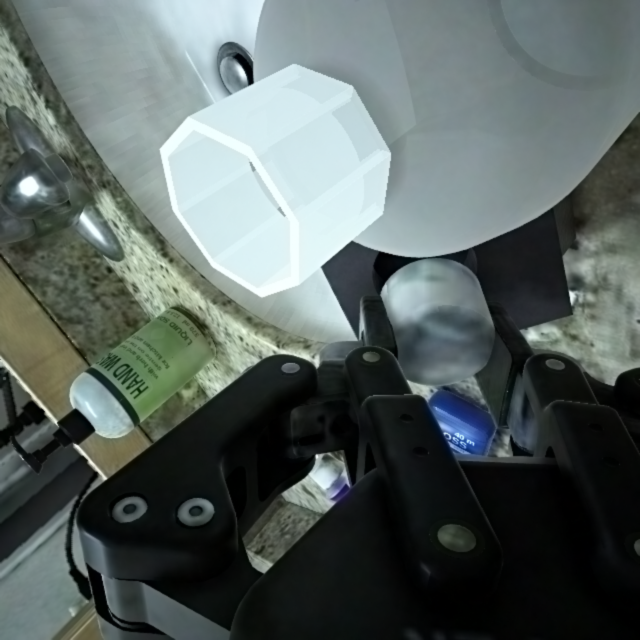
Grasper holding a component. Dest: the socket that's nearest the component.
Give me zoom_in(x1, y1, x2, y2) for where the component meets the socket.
zoom_in(320, 200, 530, 410)
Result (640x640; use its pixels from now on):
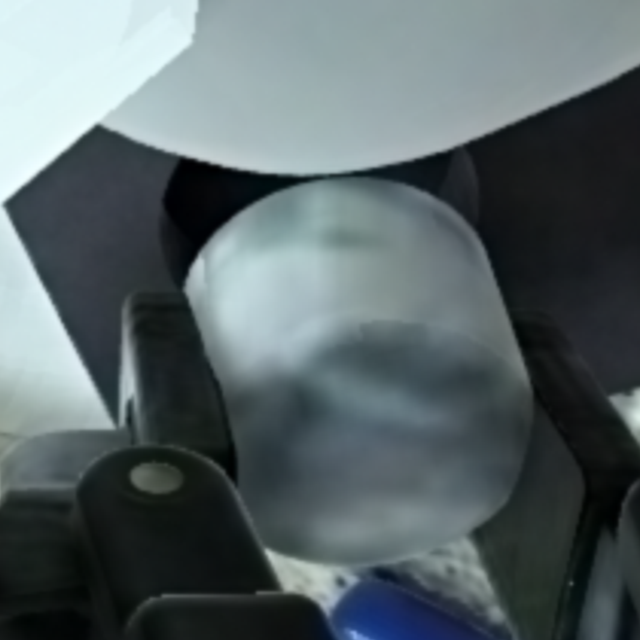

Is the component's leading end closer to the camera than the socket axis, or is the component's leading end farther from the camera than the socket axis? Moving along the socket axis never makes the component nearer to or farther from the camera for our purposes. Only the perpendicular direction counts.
Farther

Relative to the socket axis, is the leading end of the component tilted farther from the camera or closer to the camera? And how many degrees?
1° closer

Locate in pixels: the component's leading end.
x=334, y=306

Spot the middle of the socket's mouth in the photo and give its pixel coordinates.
x=317, y=221

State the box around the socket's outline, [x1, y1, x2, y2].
[159, 81, 478, 346]

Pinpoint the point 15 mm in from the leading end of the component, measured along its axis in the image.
x=356, y=405

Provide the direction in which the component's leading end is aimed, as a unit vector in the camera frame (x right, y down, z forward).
[0.02, -0.64, 0.77]

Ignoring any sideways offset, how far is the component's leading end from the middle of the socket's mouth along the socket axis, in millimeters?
12 mm

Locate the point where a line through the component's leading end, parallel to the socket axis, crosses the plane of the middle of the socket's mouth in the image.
x=319, y=236

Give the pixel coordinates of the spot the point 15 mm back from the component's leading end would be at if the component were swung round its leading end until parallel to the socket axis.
x=356, y=402
